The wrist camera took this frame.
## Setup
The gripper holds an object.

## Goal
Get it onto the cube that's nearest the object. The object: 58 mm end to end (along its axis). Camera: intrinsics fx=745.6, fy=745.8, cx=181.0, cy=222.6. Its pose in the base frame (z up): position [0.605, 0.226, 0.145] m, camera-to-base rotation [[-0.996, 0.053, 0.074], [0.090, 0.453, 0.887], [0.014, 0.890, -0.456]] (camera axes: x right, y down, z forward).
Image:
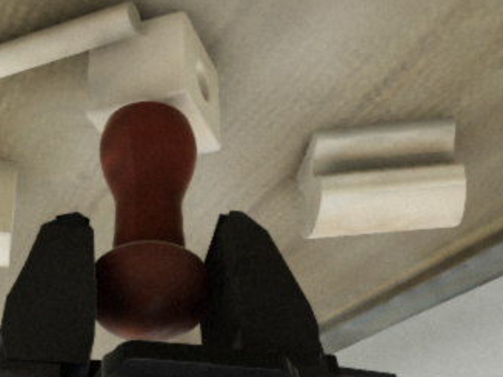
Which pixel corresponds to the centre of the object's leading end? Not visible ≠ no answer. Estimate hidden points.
(148, 130)
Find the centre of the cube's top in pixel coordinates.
(156, 135)
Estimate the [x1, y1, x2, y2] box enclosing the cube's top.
[84, 92, 222, 171]
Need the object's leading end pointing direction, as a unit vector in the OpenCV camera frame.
[-0.03, -0.82, 0.58]
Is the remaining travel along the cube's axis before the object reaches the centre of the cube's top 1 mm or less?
no
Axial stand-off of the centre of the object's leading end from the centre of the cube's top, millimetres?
6.6 mm
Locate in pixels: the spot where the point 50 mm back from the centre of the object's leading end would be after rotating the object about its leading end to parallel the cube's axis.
(146, 314)
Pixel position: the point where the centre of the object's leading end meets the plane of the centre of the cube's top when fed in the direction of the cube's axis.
(148, 109)
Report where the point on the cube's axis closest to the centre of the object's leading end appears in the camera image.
(155, 155)
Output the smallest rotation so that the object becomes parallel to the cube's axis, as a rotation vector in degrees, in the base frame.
[-8, 2, 0]
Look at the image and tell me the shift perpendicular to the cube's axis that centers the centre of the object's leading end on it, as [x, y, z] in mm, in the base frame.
[-0.6, 12.1, 0.0]
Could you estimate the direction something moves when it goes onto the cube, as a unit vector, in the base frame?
[0.00, 0.00, -1.00]
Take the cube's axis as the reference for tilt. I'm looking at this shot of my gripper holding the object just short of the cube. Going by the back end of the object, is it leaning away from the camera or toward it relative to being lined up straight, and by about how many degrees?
Toward the camera, 8.0°
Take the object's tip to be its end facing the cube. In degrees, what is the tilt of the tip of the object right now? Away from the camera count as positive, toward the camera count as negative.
+8.0°
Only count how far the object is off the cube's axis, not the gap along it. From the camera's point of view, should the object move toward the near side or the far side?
Toward the far side.
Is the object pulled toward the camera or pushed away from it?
pulled
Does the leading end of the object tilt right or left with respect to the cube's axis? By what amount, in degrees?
left, 0.8 degrees
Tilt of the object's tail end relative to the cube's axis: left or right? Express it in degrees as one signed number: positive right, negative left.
+0.8
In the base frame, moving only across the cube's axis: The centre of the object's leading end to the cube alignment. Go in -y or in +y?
+y
